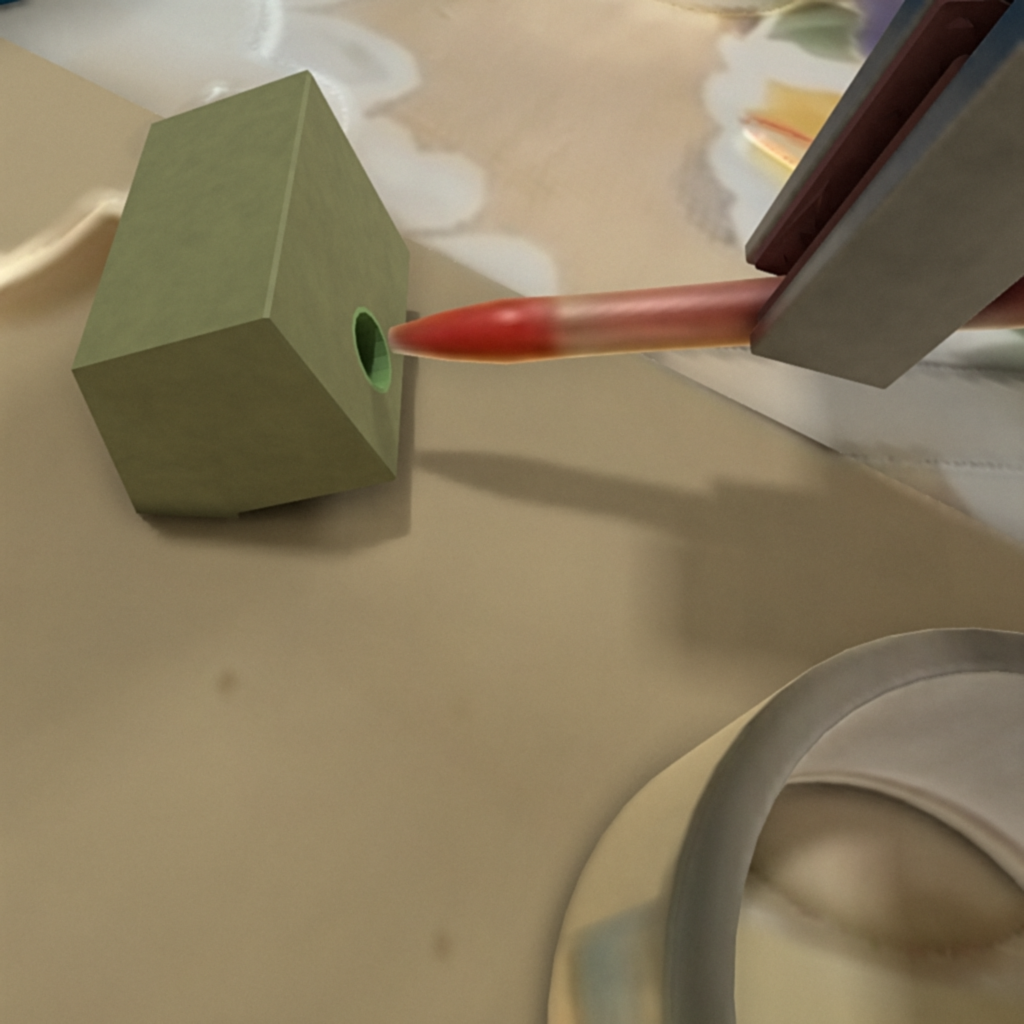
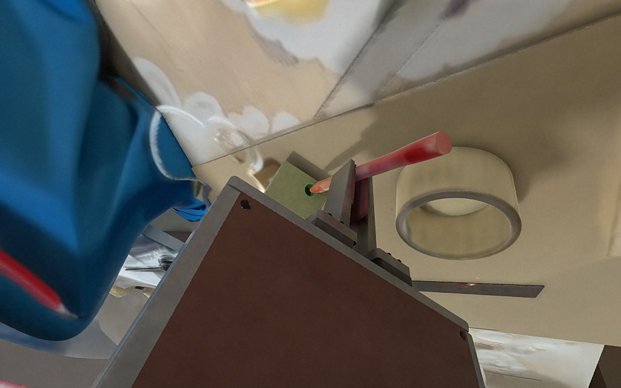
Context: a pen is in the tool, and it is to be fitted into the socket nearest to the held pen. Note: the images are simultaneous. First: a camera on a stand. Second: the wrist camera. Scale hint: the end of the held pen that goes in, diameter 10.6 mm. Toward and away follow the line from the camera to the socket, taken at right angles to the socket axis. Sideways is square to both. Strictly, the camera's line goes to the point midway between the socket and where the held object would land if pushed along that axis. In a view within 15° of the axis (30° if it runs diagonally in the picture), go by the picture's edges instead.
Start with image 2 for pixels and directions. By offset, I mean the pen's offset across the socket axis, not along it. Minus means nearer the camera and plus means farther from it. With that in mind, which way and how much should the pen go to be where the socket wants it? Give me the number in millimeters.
+1 mm
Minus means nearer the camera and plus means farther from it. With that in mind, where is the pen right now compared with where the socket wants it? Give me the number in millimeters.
-1 mm
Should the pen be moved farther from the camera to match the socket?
Yes
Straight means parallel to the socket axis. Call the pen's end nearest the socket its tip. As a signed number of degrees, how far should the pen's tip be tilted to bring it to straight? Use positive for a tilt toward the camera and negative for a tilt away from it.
-8°
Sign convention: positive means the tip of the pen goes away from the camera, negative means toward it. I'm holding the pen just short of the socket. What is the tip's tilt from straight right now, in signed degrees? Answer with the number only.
-8
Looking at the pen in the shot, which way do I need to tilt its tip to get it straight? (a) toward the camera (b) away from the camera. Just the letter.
b
